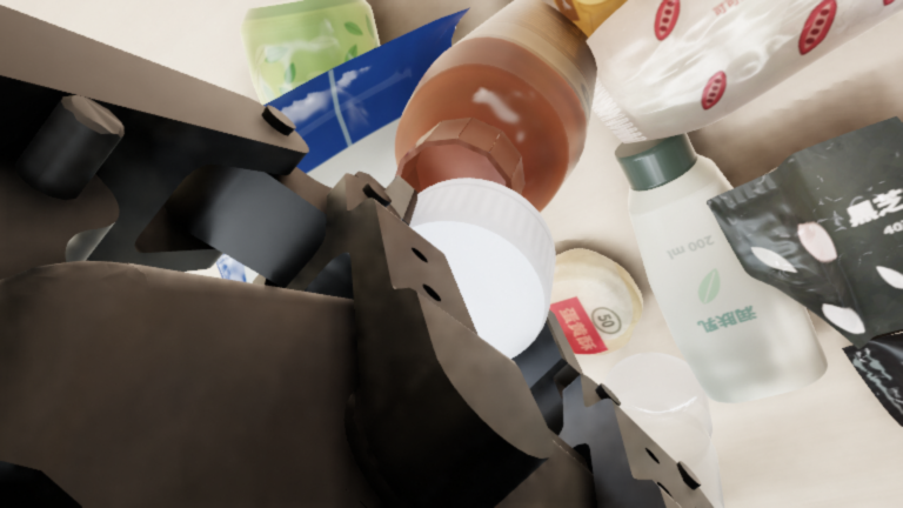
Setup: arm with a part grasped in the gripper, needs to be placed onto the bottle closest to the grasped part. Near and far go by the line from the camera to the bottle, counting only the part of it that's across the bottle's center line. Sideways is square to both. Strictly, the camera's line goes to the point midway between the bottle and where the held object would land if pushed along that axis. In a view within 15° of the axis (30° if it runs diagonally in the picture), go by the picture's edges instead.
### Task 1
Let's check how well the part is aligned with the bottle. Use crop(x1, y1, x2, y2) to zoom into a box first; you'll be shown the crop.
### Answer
crop(360, 50, 690, 380)
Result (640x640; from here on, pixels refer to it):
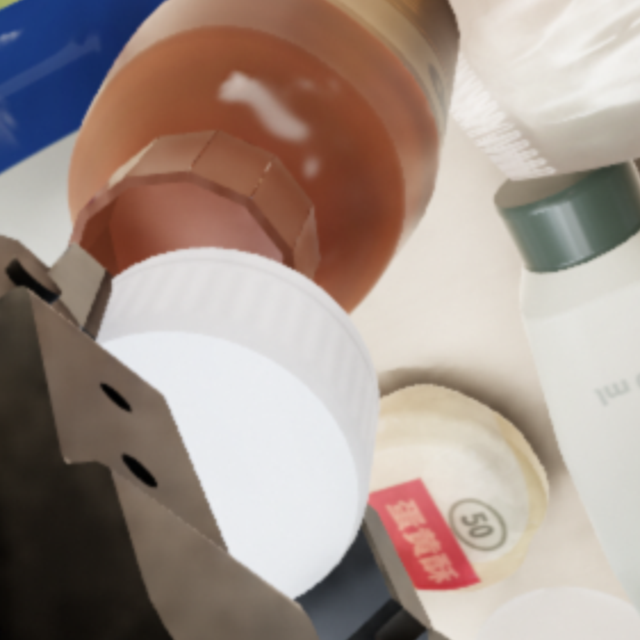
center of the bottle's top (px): (178, 289)
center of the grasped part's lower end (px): (221, 389)
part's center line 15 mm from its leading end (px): (196, 455)
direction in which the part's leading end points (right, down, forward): [0.21, -0.49, 0.84]
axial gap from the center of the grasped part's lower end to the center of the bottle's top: 15 mm
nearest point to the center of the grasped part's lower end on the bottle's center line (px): (147, 342)
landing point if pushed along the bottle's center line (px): (246, 333)
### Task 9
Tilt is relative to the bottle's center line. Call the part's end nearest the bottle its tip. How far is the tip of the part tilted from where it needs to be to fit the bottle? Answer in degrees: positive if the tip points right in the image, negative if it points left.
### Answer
-2°
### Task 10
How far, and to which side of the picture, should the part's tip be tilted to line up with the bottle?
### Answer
2° to the right
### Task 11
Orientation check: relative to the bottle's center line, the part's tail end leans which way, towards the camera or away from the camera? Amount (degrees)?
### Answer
towards, 1 deg
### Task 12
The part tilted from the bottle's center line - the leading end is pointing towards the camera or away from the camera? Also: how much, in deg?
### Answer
away, 1 deg
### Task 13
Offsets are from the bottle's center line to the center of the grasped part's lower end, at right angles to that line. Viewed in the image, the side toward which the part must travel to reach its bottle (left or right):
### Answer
Left
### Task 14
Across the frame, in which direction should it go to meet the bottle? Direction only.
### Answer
left
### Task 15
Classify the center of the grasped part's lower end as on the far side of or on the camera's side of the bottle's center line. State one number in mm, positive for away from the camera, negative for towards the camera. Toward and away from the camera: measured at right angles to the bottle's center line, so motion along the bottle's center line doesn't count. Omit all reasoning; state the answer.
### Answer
1
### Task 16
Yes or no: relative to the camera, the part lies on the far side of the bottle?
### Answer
Yes
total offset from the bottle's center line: 11 mm
